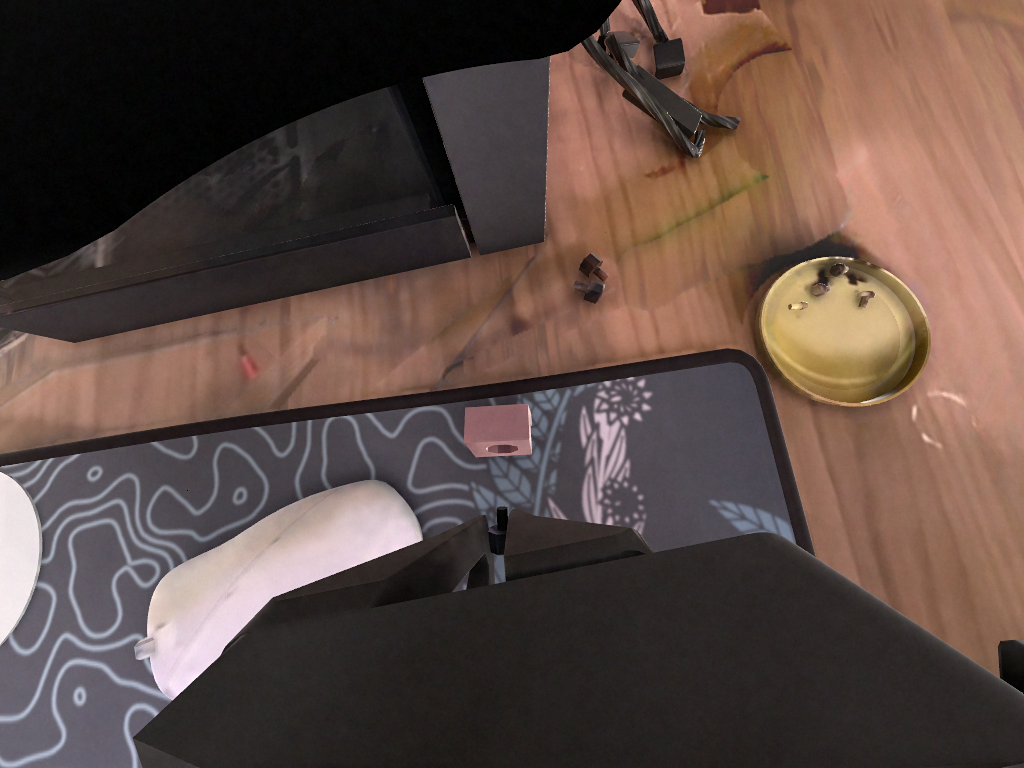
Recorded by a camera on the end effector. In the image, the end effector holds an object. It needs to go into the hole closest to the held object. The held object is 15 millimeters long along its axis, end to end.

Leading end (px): [502, 508]
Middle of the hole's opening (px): [502, 449]
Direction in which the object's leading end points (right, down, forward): [-0.04, -1.00, 0.07]
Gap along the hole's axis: 1.85 cm
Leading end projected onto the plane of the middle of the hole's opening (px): [501, 455]
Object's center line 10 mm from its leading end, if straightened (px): [502, 540]

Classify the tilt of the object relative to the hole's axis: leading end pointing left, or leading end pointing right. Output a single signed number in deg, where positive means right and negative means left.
-1

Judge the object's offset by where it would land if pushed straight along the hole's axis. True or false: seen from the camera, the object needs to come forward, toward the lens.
True

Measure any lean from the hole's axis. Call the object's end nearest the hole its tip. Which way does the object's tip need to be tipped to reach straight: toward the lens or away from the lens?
Away from the lens, by 23°.

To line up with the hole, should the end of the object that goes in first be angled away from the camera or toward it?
away
